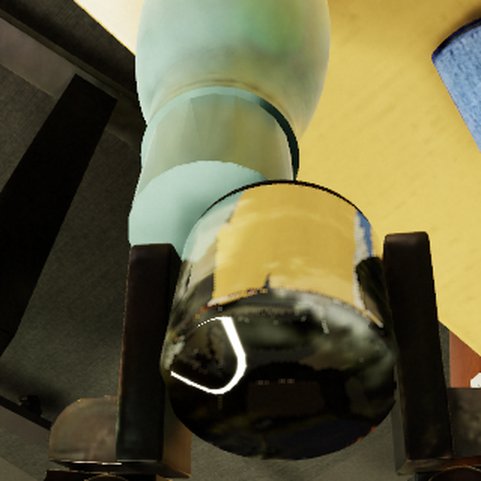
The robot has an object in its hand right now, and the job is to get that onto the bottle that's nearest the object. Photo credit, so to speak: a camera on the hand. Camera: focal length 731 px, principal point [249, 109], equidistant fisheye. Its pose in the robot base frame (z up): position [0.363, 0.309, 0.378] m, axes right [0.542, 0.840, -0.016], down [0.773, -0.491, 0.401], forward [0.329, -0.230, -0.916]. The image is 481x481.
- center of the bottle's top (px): [212, 236]
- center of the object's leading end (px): [283, 261]
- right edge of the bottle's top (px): [298, 239]
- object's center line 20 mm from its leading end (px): [283, 333]
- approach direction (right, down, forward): [0.02, -0.40, 0.92]
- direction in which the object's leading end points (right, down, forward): [0.04, -0.42, 0.91]
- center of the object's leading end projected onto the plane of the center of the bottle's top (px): [282, 254]
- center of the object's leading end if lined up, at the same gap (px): [212, 243]
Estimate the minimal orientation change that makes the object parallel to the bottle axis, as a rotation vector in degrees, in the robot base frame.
[-2, 0, 0]
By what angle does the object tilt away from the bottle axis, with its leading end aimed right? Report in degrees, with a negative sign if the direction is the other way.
1
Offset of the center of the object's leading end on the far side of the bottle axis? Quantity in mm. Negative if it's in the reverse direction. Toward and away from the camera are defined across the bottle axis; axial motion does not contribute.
3.6
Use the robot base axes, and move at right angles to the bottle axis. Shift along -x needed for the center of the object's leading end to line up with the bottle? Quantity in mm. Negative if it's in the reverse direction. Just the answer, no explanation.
10.5
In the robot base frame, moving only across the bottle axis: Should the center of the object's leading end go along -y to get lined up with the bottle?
yes
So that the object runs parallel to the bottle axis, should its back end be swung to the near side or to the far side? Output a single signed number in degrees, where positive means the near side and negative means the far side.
1
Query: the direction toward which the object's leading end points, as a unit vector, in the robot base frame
[-0.01, 0.03, -1.00]
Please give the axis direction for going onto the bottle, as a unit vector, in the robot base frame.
[0.00, 0.00, -1.00]
